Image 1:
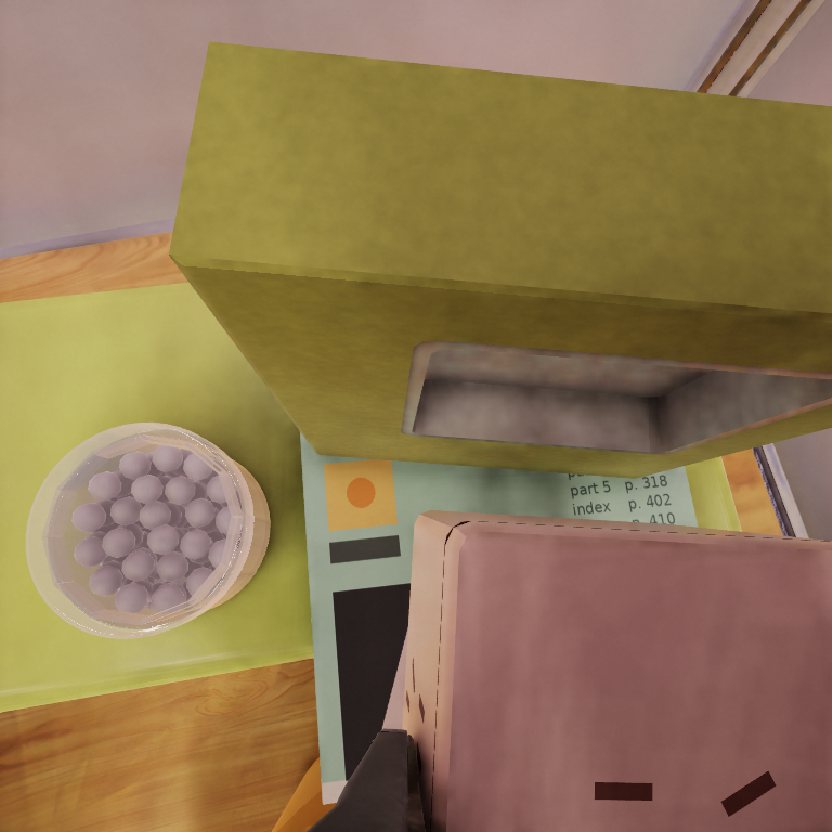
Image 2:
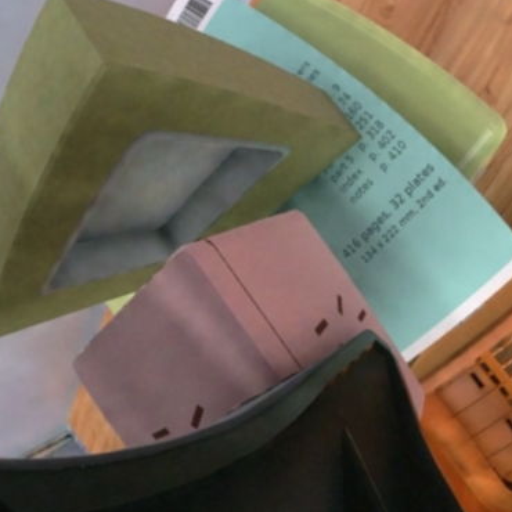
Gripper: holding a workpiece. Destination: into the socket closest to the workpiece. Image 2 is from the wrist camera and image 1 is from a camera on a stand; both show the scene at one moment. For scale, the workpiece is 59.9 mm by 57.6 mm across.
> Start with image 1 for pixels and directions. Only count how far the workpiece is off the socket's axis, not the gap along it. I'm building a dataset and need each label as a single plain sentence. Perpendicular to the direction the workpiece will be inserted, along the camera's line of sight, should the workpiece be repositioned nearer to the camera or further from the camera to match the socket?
It should be repositioned further from the camera.

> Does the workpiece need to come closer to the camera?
No.

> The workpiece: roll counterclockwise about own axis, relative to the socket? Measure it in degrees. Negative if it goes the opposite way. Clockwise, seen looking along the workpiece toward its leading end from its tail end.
-2

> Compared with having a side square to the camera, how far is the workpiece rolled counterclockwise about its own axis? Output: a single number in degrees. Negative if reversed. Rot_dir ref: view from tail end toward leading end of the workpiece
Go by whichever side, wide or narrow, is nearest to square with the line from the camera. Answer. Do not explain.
-23

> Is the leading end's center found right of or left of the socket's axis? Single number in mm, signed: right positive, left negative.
2.8

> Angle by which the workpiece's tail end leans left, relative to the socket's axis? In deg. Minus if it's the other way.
1

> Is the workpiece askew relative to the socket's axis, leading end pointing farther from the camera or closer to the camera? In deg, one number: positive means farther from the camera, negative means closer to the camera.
-5

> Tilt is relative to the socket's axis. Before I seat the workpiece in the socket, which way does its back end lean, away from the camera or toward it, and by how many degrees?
Away from the camera, by 5 degrees.
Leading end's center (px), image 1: [597, 523]
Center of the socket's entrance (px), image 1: [581, 415]
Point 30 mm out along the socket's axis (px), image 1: [581, 572]
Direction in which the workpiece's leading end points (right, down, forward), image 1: [0.06, -0.99, 0.15]
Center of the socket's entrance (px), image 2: [165, 217]
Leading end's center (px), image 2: [183, 281]
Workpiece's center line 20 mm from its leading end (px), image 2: [225, 340]
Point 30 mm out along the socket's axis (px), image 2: [216, 301]
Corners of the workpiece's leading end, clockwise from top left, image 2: [182, 239], [298, 204], [184, 300], [66, 363]
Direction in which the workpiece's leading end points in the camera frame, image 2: [-0.58, -0.81, 0.07]
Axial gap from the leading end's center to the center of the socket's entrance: 21.2 mm
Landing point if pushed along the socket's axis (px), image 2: [147, 220]
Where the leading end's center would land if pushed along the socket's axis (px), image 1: [596, 405]

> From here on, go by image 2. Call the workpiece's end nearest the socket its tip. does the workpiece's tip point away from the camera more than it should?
no
